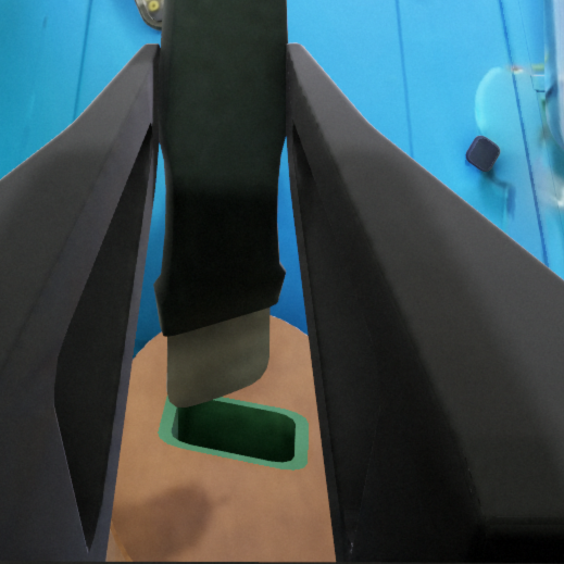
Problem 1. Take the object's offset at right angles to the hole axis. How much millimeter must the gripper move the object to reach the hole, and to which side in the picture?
3.1 mm to the right
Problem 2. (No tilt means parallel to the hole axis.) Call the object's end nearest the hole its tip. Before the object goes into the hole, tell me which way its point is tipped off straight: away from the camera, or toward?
Toward
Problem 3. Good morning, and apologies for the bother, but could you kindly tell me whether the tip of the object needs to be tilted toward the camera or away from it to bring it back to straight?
Away
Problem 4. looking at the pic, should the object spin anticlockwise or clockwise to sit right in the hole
clockwise
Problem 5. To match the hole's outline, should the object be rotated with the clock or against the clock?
with
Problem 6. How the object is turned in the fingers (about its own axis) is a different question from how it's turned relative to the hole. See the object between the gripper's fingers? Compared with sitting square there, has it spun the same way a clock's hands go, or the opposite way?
It has spun the opposite way to a clock's hands, by 21.5°.
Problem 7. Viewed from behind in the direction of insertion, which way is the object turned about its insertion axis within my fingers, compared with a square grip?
Anticlockwise
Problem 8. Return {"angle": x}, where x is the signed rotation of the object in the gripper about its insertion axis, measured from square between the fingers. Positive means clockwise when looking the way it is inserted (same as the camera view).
{"angle": -21.5}
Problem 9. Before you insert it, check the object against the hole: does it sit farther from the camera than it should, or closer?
Closer
